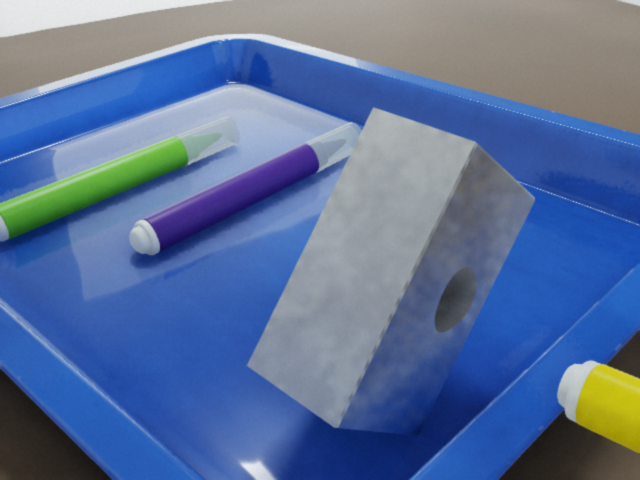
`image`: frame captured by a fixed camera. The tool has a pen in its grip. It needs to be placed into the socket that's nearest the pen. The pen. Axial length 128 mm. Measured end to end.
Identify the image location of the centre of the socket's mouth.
x=456, y=300
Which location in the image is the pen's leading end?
x=566, y=382
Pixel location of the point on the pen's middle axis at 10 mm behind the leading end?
x=605, y=399
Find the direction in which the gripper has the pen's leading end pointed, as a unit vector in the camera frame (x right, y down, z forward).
[-0.69, -0.27, 0.68]
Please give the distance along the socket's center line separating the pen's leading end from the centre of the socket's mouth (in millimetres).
37.7
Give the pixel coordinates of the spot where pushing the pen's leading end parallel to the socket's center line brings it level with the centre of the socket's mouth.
x=441, y=317
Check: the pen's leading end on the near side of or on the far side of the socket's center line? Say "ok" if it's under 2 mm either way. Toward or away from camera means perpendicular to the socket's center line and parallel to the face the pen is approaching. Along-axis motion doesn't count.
near side
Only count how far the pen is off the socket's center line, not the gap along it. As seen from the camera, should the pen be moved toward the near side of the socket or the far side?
far
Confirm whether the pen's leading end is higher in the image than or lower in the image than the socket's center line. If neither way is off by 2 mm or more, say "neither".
lower
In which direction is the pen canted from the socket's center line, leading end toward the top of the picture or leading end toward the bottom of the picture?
down
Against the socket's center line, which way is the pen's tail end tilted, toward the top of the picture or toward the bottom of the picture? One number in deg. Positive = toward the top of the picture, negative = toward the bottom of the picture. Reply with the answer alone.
4
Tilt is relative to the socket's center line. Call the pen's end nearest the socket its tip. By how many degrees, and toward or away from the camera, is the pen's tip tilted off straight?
6 degrees, away from the camera.
